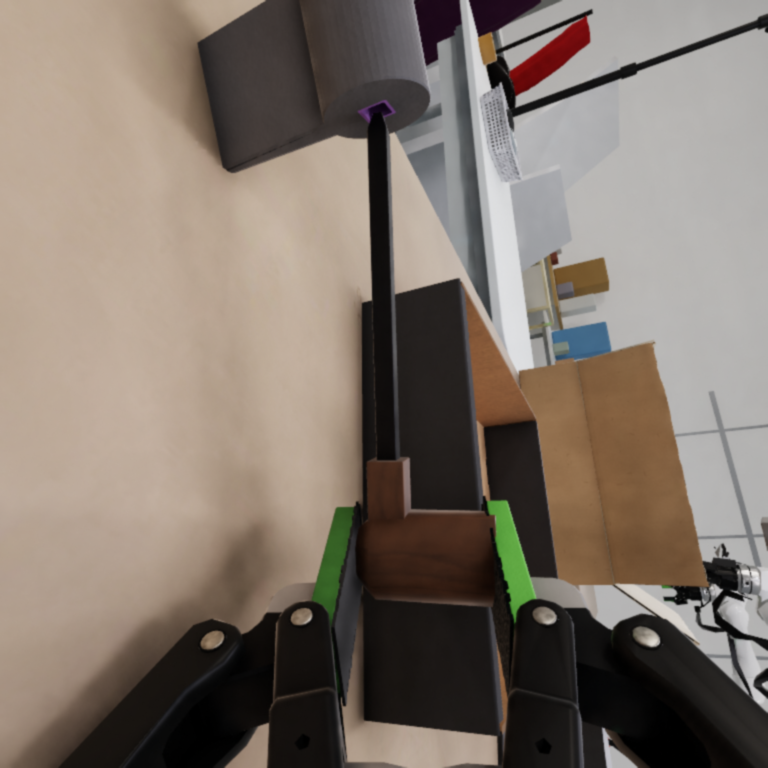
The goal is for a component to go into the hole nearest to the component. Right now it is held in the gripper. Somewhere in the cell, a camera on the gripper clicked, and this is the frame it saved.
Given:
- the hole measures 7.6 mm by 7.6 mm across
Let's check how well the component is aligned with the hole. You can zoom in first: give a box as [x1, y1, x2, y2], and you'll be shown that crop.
[330, 80, 460, 210]
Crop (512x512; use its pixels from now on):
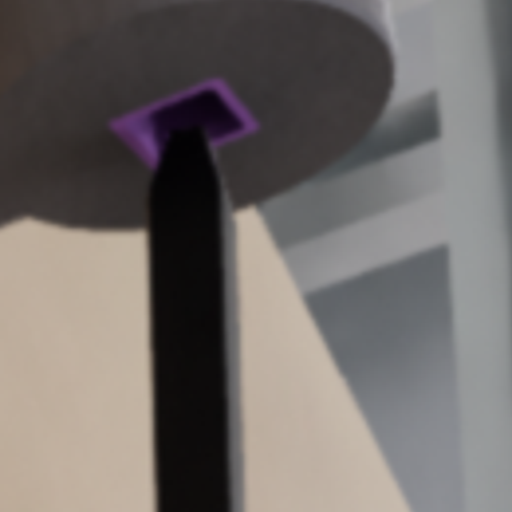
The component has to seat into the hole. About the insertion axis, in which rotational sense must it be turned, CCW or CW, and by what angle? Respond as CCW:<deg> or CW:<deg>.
CCW:8.8
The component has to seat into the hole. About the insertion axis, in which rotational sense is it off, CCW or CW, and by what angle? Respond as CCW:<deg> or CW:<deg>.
CW:8.8
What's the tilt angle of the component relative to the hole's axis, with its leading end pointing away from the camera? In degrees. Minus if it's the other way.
+5.2
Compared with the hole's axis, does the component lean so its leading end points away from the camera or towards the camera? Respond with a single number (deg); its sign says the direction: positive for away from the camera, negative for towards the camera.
+5.2
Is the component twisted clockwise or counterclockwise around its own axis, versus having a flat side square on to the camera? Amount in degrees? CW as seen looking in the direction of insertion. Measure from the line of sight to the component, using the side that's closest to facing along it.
12.8° counterclockwise
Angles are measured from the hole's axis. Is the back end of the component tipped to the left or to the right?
left
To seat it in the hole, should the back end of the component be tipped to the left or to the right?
right
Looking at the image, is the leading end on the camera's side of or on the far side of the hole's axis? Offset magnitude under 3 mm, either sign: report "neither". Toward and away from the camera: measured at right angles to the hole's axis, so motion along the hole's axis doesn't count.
neither
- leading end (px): (189, 135)
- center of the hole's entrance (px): (185, 125)
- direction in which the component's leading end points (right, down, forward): [-0.03, -1.00, 0.03]
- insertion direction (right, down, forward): [-0.19, -0.98, -0.04]
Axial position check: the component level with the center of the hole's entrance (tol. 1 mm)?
yes
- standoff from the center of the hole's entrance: 1 mm
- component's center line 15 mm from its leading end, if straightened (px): (225, 326)
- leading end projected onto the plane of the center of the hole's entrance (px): (188, 127)
